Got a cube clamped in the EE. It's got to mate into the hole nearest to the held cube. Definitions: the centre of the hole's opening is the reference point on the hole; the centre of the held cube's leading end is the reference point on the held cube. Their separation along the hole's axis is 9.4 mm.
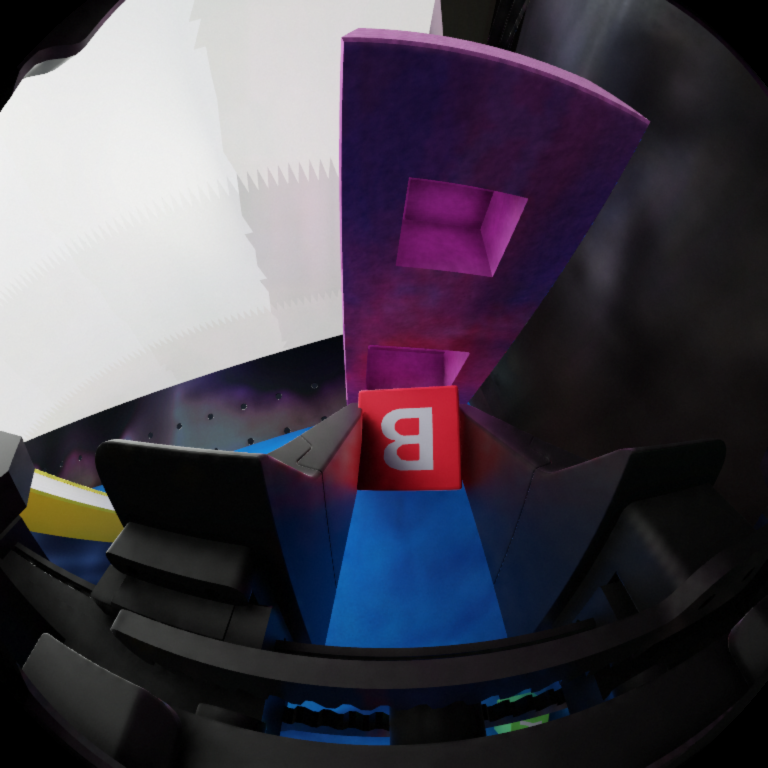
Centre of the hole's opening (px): (412, 372)
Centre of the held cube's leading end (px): (413, 400)
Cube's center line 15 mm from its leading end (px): (413, 445)
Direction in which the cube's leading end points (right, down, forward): [0.01, -0.95, 0.32]
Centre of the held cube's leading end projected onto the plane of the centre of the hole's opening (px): (413, 375)
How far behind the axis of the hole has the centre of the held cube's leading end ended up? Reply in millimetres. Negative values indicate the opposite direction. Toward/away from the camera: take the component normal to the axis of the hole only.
+2.4
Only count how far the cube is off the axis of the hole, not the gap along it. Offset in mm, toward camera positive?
-2.4 mm
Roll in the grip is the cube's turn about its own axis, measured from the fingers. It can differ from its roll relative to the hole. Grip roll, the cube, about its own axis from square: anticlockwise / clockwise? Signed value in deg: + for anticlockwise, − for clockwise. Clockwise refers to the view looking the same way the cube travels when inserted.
+12.6
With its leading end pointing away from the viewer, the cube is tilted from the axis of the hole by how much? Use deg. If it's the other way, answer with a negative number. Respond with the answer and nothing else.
-7.5
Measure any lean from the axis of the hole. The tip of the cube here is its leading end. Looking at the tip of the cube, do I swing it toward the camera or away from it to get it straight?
Away
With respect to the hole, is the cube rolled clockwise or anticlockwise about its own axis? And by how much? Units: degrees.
Anticlockwise, 16.2 deg
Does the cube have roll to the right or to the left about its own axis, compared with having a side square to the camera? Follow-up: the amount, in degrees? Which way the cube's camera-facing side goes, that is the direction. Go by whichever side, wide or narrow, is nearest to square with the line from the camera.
Left, 6.8 deg
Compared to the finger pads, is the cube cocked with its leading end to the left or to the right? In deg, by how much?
Left, 0.1 deg
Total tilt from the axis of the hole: 7.5 deg
